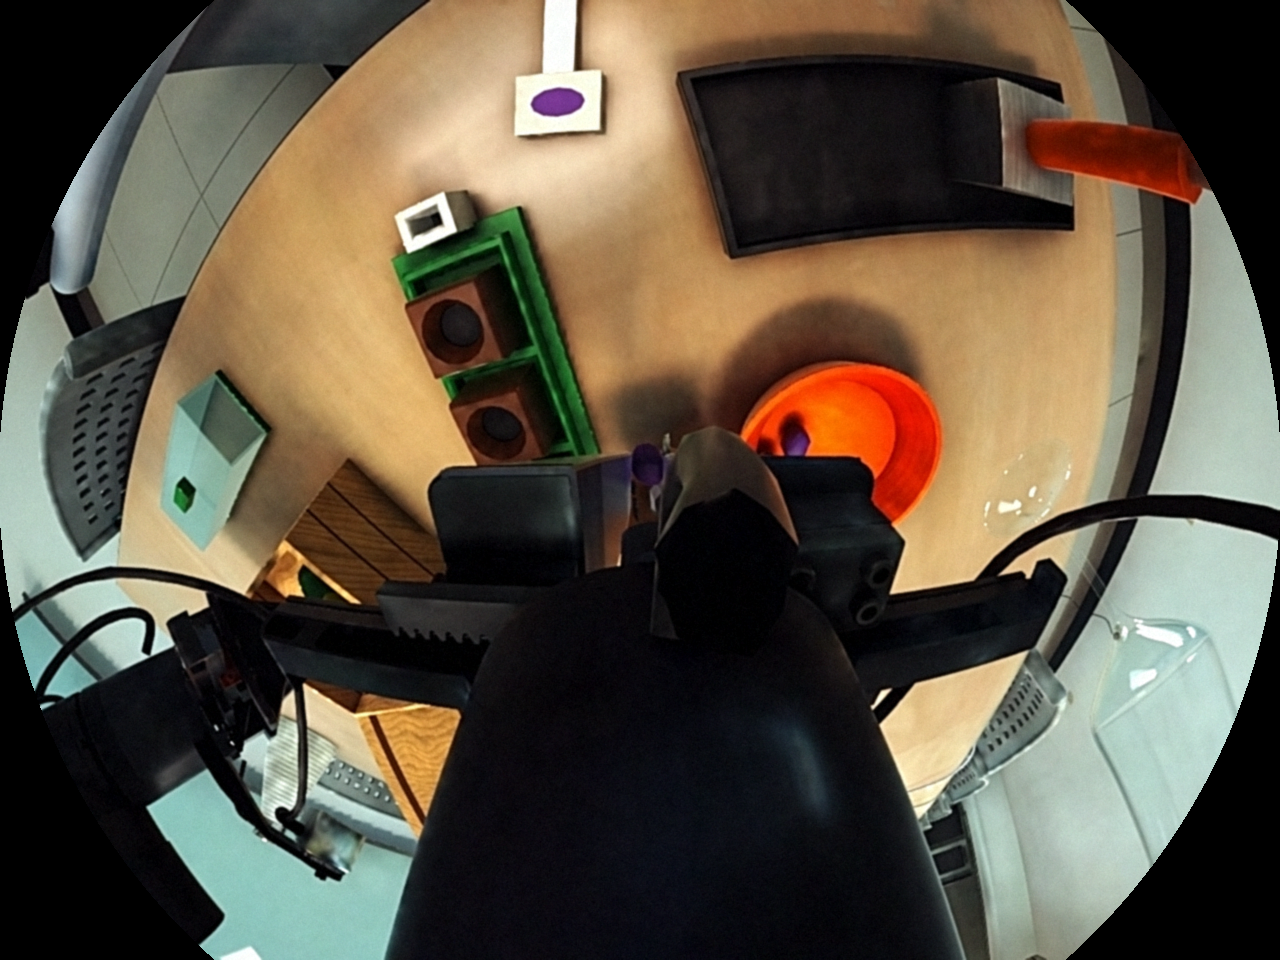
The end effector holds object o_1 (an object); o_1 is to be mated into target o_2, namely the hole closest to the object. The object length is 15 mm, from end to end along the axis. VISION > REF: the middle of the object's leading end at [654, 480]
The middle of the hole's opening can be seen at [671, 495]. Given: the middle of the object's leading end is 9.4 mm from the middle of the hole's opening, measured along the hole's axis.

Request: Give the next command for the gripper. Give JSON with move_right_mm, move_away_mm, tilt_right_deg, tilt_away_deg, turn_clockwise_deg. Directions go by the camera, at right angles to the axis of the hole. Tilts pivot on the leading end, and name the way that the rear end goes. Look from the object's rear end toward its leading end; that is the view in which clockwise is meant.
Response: {"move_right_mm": 3.6, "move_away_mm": -3.3, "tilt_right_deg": -2, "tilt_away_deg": -16, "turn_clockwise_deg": 0}
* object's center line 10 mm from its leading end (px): [646, 459]
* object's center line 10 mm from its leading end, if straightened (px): [647, 465]
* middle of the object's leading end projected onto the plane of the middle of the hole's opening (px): [659, 492]
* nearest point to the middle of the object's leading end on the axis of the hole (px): [666, 483]
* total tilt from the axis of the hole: 16°
